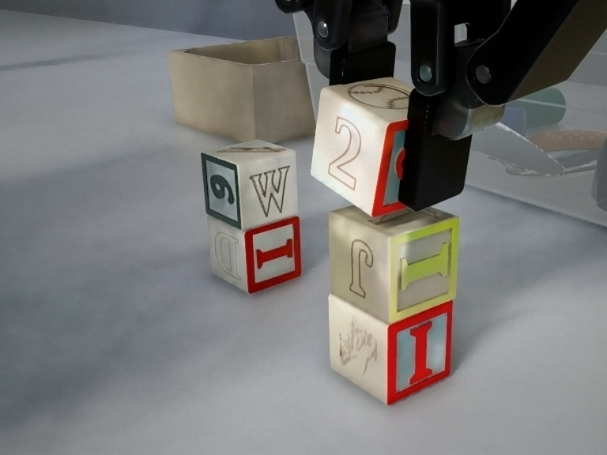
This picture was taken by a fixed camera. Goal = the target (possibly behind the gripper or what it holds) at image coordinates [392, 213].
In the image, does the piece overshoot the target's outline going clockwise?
No.
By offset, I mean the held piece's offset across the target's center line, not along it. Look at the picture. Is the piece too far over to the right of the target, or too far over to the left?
left
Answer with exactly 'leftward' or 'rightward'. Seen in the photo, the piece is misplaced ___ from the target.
leftward
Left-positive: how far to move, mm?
-6 mm
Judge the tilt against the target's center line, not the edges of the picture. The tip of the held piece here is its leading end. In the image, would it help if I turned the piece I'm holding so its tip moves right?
Yes
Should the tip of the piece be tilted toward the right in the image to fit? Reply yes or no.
yes
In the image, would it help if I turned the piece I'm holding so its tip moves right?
Yes
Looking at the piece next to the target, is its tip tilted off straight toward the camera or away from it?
Its tip is tilted off away from the camera.
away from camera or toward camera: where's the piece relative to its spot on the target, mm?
toward camera, 2 mm
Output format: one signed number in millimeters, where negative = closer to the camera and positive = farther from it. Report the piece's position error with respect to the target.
-2
